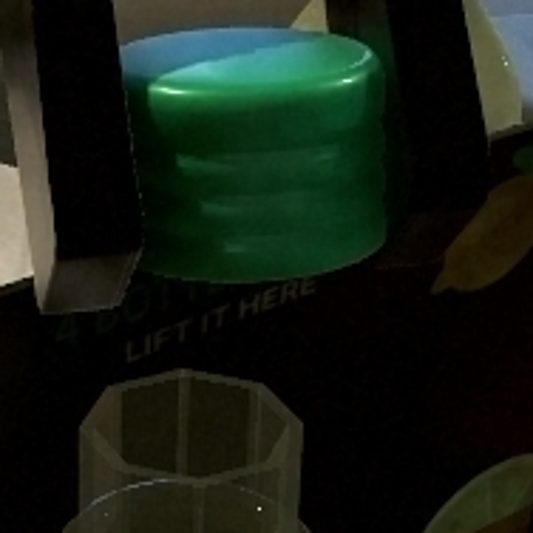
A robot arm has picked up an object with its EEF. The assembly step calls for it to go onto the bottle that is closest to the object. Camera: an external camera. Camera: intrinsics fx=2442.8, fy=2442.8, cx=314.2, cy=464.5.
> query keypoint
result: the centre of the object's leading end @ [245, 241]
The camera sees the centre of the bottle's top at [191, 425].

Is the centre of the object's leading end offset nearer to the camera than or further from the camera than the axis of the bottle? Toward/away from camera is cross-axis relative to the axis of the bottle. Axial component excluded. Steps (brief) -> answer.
Leading end at [245, 241], bottle at [191, 425]
Gap along the axis ≈ 17.3 mm
Pushed straight on, it lands at [238, 405]
Its miss has a component of 21.4 px further from the camera
Scale that way ≈ 5.66 px/mm
Offset = 21.4 / 5.66 = 3.8 mm
Final answer: further
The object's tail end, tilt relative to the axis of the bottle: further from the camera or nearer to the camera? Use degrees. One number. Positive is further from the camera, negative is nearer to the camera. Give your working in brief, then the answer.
If it were straight, the object would be seen about 62° from end-on
It's seen about 73° from end-on
Its tail end leans 73 - 62 = 11° further from the camera, so its leading end points nearer to the camera
Final answer: 11
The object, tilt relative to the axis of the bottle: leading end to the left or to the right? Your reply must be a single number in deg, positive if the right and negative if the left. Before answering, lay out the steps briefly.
Leading end at [245, 241]
10 mm back along its center line: [242, 132]
If it were straight, that would be at [249, 139]
The difference has a component of 7.4 px to the left
At about 11.4 px/mm, that's 7.4 / 11.4 = 0.6 mm
Its tail end leans asin(0.6 / 10) = 3° that way, so its leading end points to the right
Final answer: 3
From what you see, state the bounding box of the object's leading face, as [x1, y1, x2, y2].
[100, 200, 389, 286]
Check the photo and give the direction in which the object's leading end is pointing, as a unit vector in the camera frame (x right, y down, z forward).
[0.02, 0.93, 0.38]
